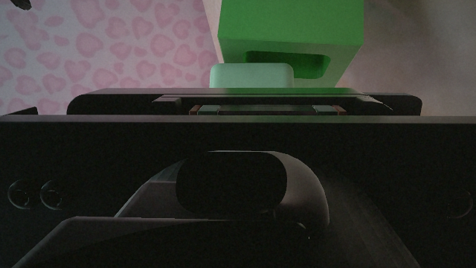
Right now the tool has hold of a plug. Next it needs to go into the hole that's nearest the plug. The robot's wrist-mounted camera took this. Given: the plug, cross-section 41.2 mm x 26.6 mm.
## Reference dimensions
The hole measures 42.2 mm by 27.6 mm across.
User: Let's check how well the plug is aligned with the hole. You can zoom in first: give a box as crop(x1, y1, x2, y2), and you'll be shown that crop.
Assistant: crop(160, 0, 420, 260)
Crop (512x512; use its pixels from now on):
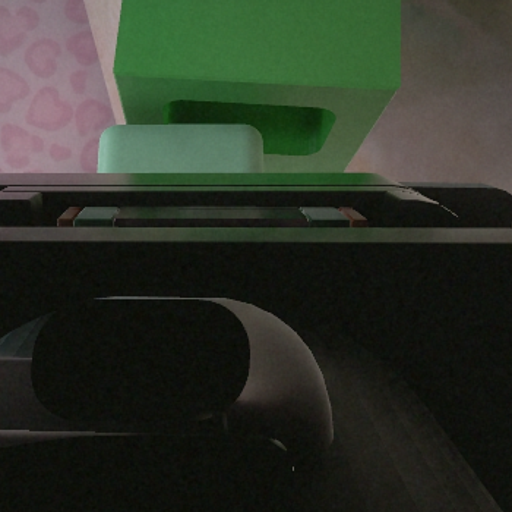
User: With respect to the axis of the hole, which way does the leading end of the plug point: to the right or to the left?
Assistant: Left
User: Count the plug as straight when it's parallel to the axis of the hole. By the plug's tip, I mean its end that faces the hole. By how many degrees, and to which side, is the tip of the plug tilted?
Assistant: 4.6° to the left
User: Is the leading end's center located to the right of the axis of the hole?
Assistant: No
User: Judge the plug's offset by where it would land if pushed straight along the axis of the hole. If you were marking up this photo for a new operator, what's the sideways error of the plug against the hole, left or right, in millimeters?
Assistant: Left, 16.4 mm
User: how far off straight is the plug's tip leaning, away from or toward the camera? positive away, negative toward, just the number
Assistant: +6.5°
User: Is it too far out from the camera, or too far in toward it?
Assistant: Too far out from the camera, 4.8 mm.
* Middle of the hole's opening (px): [244, 130]
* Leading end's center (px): [180, 147]
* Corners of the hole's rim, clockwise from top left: [160, 98], [341, 108], [316, 157], [166, 147]
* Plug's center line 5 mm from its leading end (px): [180, 164]
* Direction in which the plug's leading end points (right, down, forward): [0.03, -0.94, 0.33]
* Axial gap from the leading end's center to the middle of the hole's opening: 3.8 mm
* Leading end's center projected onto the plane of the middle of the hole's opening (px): [181, 134]
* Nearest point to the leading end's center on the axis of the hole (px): [243, 143]
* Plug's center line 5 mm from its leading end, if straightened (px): [178, 164]
